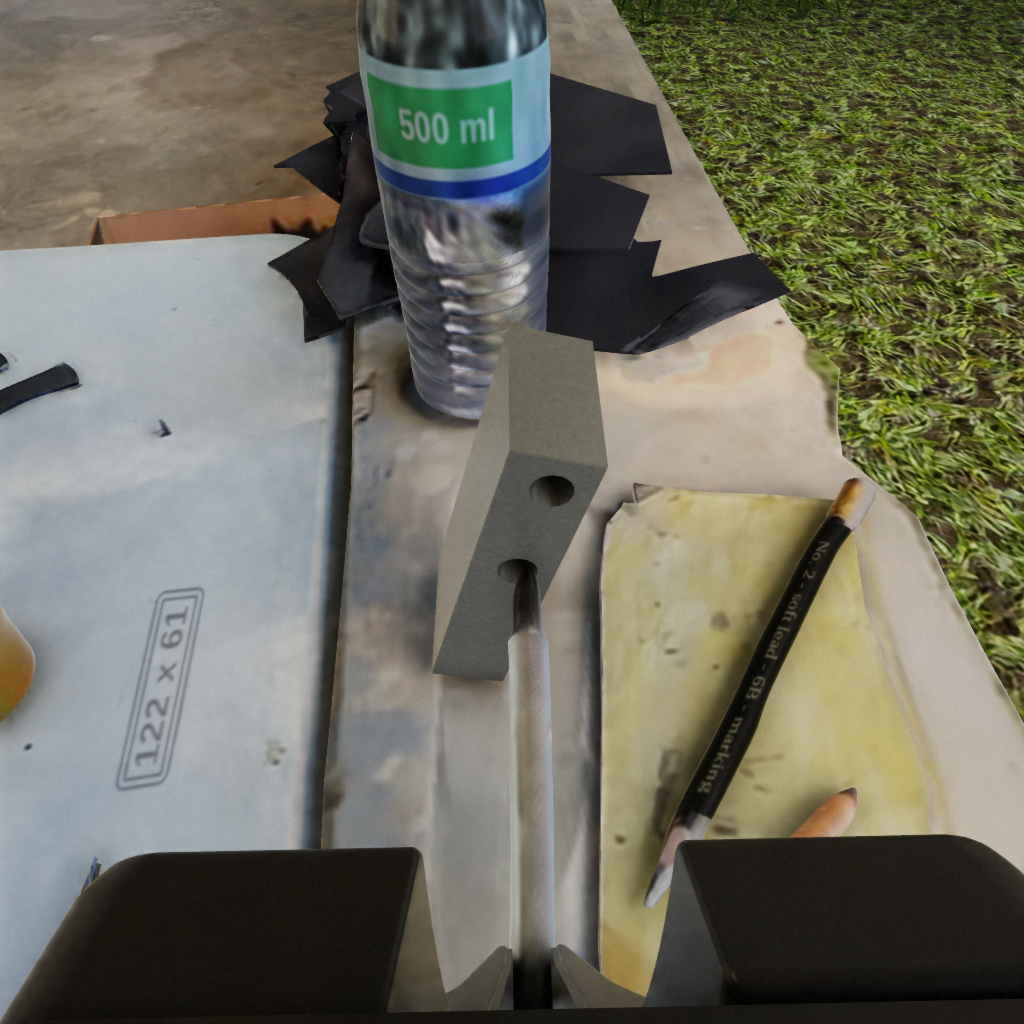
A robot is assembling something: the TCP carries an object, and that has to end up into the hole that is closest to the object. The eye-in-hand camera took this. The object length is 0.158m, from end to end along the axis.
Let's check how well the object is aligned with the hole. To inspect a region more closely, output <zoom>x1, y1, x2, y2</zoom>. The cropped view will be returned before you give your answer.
<zoom>440, 530, 610, 700</zoom>
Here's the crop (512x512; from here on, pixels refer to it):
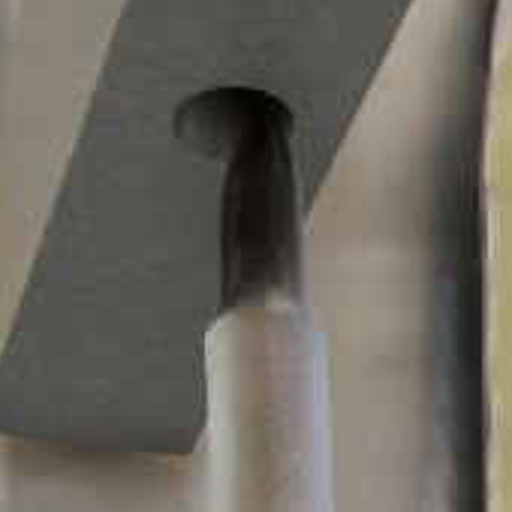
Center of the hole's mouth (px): [232, 124]
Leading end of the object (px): [264, 125]
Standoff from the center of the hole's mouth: 1.7 mm
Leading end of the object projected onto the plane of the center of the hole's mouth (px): [264, 109]
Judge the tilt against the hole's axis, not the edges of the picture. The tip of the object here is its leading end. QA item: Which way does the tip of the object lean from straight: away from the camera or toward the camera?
The tip leans 4° away from the camera.
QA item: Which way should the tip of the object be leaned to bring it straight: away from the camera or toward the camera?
The tip should be leaned 4° toward the camera.
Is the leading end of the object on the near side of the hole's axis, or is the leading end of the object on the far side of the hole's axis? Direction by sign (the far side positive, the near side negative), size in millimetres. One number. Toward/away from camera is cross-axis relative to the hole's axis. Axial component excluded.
-2.1
